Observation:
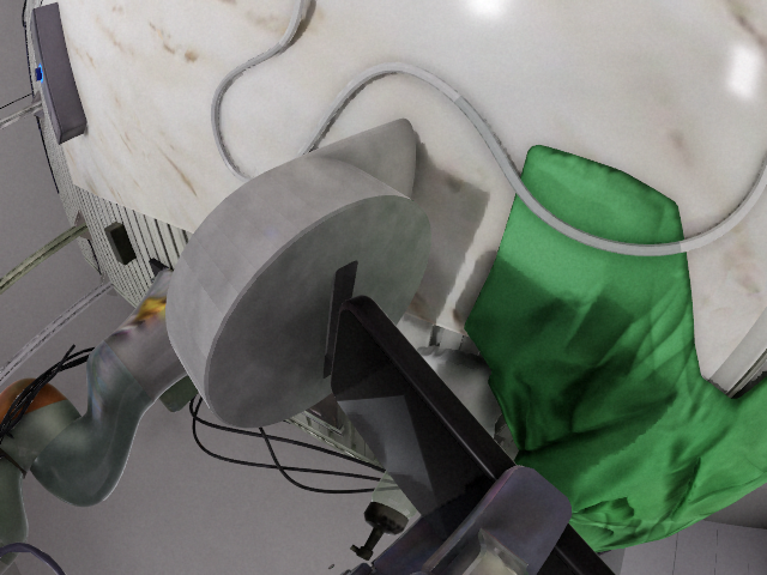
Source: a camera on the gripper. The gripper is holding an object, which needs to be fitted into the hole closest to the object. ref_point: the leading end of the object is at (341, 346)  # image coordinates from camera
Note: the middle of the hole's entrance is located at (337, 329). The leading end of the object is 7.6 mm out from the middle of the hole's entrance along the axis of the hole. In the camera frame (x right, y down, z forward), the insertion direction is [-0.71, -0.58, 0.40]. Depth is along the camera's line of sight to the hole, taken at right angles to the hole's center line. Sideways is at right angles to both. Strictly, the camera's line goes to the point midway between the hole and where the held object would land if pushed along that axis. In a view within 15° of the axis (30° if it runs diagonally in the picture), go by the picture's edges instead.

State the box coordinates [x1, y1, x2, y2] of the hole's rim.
[322, 258, 358, 380]

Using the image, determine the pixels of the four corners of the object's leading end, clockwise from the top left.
(338, 299), (359, 291), (343, 377), (328, 385)

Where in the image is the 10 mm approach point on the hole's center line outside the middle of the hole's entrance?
(352, 344)

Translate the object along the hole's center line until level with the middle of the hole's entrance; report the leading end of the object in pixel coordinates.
(329, 334)

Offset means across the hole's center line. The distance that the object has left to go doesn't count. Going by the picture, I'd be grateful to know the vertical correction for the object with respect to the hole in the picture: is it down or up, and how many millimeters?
Up, 3.9 mm

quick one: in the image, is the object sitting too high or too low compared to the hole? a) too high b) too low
b

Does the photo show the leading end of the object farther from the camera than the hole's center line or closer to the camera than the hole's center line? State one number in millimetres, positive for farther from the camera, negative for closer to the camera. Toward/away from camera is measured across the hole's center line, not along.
-2.4

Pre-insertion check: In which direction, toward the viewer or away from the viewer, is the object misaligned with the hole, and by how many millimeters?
Toward the viewer, 2.4 mm

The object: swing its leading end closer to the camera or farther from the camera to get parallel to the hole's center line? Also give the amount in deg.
4° closer

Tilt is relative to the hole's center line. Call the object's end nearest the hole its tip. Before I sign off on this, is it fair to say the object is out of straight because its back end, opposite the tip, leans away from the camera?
No
